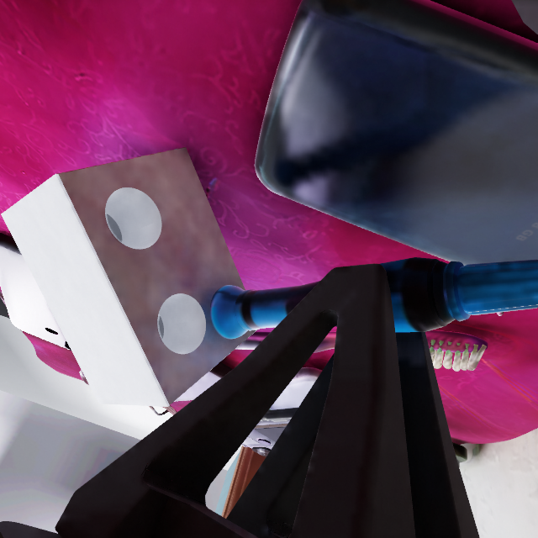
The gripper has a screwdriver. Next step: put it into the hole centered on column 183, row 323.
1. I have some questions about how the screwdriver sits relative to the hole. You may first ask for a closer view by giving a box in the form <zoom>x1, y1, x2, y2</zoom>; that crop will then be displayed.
<zoom>110, 200, 300, 390</zoom>
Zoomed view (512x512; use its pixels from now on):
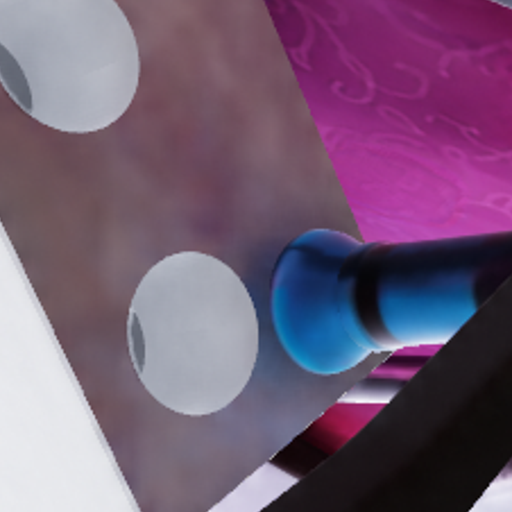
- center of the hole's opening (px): (196, 332)
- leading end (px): (320, 301)
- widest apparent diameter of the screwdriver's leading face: 145 px
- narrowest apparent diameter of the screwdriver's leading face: 106 px
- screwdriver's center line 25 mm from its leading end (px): (480, 287)
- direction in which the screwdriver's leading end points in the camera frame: [-0.75, 0.13, 0.65]
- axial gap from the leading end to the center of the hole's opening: 4 mm
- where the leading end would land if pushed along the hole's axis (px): (296, 305)
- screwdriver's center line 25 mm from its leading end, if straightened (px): (482, 274)
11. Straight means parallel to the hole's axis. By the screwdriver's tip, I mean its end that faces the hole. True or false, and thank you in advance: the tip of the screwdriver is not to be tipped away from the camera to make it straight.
True
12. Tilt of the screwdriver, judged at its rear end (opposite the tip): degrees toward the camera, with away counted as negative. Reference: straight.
2°
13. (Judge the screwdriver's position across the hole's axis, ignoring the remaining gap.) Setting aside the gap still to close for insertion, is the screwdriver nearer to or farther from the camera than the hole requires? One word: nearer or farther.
farther
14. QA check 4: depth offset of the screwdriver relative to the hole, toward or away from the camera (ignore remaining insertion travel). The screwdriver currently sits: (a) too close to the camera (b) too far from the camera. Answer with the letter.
b
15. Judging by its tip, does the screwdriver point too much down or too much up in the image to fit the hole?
up
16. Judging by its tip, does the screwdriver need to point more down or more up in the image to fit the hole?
down
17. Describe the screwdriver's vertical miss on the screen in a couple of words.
Too far up
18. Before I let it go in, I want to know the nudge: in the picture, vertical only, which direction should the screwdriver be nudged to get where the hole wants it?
Down
